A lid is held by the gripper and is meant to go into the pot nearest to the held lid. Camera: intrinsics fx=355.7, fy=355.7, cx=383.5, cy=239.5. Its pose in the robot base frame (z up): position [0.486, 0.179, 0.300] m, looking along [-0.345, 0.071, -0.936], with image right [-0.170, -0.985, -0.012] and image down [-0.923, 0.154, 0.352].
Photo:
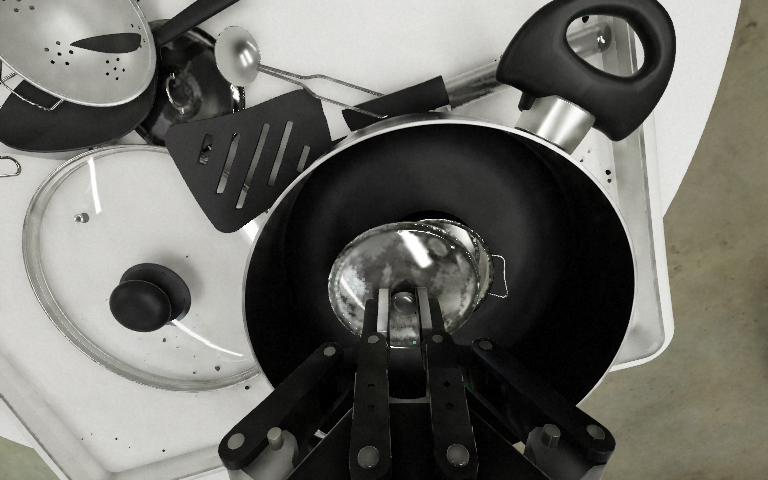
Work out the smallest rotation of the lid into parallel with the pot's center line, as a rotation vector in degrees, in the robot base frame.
[0, 6, 0]

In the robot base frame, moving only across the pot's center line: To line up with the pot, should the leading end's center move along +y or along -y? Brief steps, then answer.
Move right ≈ 16.4 mm, along [0.01, -1.00, 0.00]
Move to the far side ≈ 29.5 mm, along [-1.00, -0.01, 0.00]
y: 16.4 × -1.0 + 29.5 × -0.01 = -16.7 mm
=> -y

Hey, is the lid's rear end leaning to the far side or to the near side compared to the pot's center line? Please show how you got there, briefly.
If it were straight, the lid would be seen about 29° from end-on
It's seen about 35° from end-on
Its rear end leans 35 - 29 = 6° to the far side, so its leading end points to the near side
=> Far side

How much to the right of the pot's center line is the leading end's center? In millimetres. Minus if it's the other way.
-16.4

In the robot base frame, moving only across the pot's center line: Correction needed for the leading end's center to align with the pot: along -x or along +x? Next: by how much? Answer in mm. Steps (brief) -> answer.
Move right ≈ 16.4 mm, along [0.01, -1.00, 0.00]
Move to the far side ≈ 29.5 mm, along [-1.00, -0.01, 0.00]
x: 16.4 × 0.01 + 29.5 × -1.0 = -29.3 mm
=> 29.3 mm -x

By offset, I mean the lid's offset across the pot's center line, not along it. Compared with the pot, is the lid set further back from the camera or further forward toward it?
Further forward

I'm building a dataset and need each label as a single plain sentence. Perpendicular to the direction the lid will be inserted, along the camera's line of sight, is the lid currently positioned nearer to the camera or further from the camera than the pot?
It is positioned nearer to the camera.

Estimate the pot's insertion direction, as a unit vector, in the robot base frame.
[0.00, 0.00, -1.00]
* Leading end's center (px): [404, 290]
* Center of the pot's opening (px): [437, 323]
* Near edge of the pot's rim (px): [408, 126]
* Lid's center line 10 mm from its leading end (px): [405, 300]
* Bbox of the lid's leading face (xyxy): [328, 221, 480, 346]
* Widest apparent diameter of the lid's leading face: 152 px
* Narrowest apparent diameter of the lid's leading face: 126 px
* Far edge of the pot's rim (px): [456, 459]
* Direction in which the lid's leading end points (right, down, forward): [0.00, -0.45, 0.89]
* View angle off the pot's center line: 34°
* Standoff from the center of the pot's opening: 4.9 mm
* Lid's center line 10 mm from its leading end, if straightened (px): [405, 298]
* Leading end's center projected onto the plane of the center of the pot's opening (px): [403, 286]
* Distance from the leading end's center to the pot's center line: 33.7 mm
